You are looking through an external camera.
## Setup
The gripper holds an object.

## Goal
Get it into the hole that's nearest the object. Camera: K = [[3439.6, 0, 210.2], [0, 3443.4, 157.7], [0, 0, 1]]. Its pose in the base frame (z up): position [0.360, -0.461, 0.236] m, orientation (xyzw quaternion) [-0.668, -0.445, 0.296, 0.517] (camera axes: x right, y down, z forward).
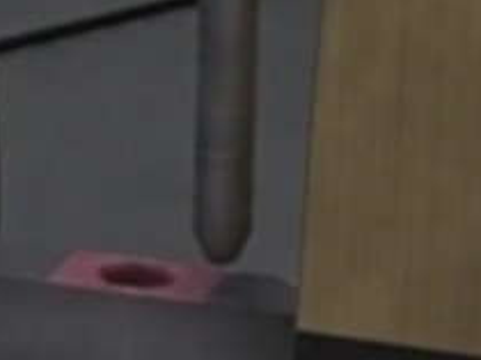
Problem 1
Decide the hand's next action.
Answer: Tilt the object's top 2° right and 7° away from the camera, pivoting on its leading end. Move the object 8.4 mm left. Then slide it straight in.

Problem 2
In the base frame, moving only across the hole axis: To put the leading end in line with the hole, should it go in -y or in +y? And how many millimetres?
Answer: 7.3 mm -y

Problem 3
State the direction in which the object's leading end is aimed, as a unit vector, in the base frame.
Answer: [-0.09, 0.09, -0.99]

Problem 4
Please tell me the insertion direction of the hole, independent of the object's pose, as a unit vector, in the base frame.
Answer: [0.00, 0.00, -1.00]

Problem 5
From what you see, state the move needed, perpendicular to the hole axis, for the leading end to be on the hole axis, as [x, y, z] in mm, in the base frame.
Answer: [-4.1, -7.3, 0.0]
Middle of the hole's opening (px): (137, 275)
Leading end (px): (221, 259)
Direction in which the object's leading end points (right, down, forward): [-0.03, 0.91, 0.41]
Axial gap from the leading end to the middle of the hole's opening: 2.4 mm
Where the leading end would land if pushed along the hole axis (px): (219, 282)
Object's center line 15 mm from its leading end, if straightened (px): (231, 117)
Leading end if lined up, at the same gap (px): (138, 253)
